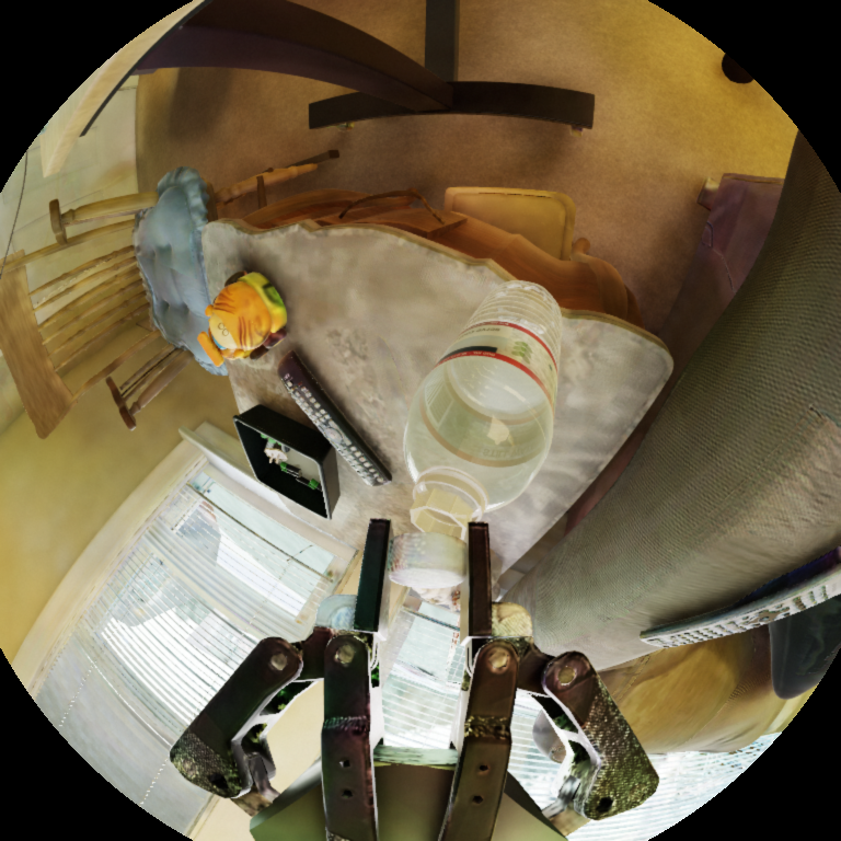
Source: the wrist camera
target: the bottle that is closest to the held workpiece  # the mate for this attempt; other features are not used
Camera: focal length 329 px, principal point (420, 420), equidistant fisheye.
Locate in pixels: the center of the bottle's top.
(437, 525)

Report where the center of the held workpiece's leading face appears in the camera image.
(427, 548)

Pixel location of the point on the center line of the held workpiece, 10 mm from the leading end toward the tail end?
(426, 576)

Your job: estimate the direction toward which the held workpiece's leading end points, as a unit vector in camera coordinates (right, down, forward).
[0.05, -0.71, 0.70]

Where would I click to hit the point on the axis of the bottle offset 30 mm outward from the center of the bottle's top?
(400, 602)

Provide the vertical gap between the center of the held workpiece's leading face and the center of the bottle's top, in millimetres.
9.0

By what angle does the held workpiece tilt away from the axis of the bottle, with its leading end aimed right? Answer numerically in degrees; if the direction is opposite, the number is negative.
-20.1

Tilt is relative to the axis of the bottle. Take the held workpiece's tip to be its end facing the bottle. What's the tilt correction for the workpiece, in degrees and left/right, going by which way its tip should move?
20.1° right

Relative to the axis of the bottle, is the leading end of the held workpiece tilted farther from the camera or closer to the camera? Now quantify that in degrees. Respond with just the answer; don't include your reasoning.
0.5° closer

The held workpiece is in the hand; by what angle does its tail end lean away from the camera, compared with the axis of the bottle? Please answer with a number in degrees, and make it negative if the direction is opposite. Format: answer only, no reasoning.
0.5
